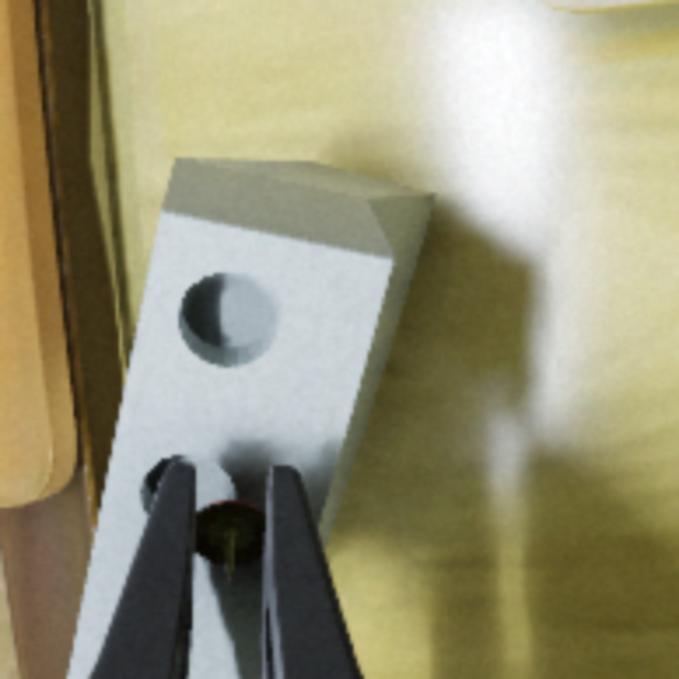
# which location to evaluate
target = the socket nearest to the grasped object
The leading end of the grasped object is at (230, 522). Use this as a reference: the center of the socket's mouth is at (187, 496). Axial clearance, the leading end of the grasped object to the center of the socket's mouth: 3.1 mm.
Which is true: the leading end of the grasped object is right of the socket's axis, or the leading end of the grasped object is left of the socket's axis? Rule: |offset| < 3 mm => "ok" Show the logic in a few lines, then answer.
Leading end at (230, 522), socket at (187, 496)
Gap along the axis ≈ 3.1 mm
Pushed straight in, it lands at (230, 511)
Its miss has a component of 43.3 px right
Scale that way ≈ 7.6 px/mm
Offset = 43.3 / 7.6 = 5.7 mm
Answer: Right

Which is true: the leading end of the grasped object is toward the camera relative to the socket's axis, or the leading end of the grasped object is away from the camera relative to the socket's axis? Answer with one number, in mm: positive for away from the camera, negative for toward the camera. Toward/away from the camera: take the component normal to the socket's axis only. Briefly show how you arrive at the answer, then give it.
Leading end at (230, 522), socket at (187, 496)
Gap along the axis ≈ 3.1 mm
Pushed straight in, it lands at (230, 511)
Its miss has a component of 13.3 px away from the camera
Scale that way ≈ 6.5 px/mm
Offset = 13.3 / 6.5 = 2.0 mm
Answer: 2.0

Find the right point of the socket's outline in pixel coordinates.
(235, 498)

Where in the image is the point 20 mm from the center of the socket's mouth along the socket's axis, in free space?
(181, 579)

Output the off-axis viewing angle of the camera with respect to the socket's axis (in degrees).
29

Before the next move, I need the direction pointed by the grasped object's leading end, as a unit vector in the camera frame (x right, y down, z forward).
[0.01, -0.38, 0.92]

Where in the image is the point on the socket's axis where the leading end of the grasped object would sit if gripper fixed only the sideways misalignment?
(187, 507)

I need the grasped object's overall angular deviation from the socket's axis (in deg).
9

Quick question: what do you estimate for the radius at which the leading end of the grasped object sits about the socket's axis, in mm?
6.0
